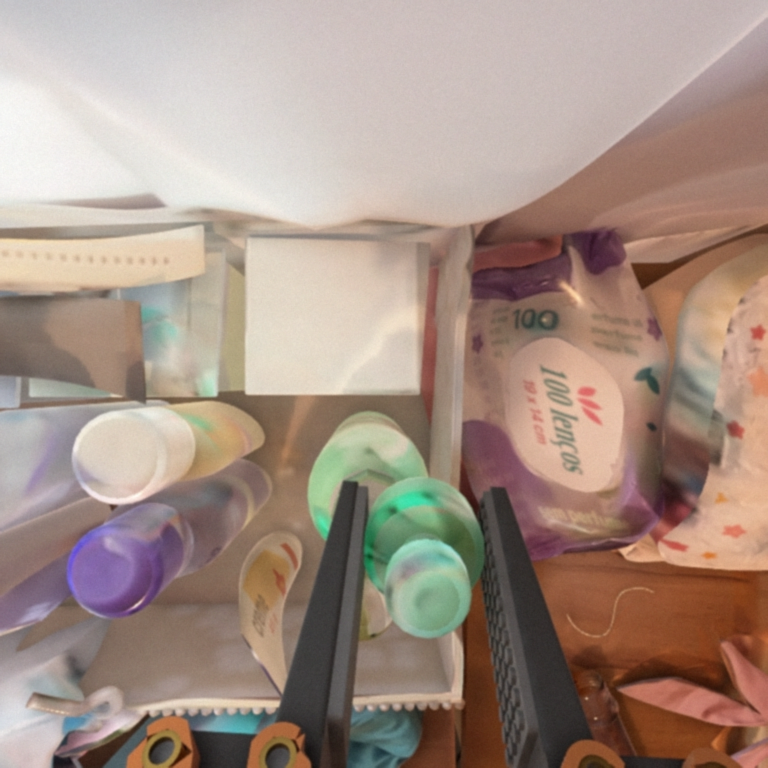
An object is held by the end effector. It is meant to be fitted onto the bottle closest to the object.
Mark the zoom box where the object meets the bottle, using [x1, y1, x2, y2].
[280, 370, 590, 680]
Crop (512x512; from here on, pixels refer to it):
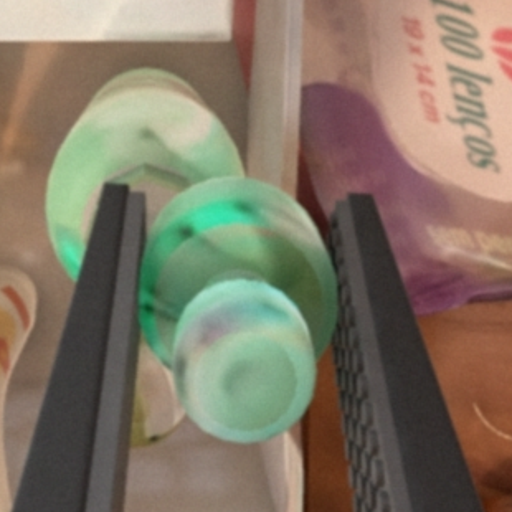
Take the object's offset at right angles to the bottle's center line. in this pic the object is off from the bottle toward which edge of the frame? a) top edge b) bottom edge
a
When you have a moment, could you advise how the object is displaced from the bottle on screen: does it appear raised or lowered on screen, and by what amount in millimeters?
Raised, 2.4 mm
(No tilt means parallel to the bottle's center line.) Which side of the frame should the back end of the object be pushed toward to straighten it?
Right
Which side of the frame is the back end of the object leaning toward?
Left
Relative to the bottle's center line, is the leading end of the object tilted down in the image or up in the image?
up
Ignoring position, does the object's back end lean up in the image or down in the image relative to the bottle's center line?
down
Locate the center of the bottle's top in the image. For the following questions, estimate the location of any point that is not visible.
(148, 238)
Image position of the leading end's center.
(233, 265)
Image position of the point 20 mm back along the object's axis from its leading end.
(238, 311)
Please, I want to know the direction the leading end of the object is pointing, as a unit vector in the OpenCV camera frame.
[0.04, -0.07, 1.00]
